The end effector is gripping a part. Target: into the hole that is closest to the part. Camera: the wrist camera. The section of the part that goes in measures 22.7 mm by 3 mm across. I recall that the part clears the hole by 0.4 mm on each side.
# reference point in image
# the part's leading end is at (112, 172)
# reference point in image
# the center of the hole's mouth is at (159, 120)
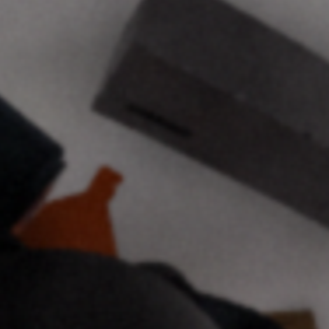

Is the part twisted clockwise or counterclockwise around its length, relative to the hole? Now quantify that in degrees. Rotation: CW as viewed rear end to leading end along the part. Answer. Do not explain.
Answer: 5 degrees counterclockwise

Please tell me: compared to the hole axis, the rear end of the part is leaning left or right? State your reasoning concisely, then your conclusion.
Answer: Leading end at (112, 172)
30 mm back along its center line: (67, 244)
If it were straight, that would be at (83, 254)
The difference has a component of 17.9 px left
At about 3.46 px/mm, that's 17.9 / 3.46 = 5.2 mm
Its rear end leans asin(5.2 / 30) = 10° that way, so its leading end points right
Answer: left

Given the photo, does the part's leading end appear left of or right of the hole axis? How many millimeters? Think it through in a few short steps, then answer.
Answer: Leading end at (112, 172), hole at (159, 120)
Gap along the axis ≈ 22.9 mm
Pushed straight in, it lands at (131, 117)
Its miss has a component of 27.2 px left
Scale that way ≈ 3.02 px/mm
Offset = 27.2 / 3.02 = 9.0 mm
Answer: 9.0 mm left

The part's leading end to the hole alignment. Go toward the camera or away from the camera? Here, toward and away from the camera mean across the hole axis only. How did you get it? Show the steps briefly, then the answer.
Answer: Leading end at (112, 172), hole at (159, 120)
Gap along the axis ≈ 22.9 mm
Pushed straight in, it lands at (131, 117)
Its miss has a component of 6.0 px away from the camera
Scale that way ≈ 1.89 px/mm
Offset = 6.0 / 1.89 = 3.2 mm
Answer: toward

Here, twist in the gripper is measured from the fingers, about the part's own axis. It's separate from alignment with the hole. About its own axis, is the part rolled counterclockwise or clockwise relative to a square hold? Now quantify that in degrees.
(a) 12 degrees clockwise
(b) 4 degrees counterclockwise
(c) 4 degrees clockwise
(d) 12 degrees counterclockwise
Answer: d
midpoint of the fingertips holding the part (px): (61, 251)
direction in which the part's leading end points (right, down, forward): [0.45, -0.71, 0.54]
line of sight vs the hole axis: 51 degrees
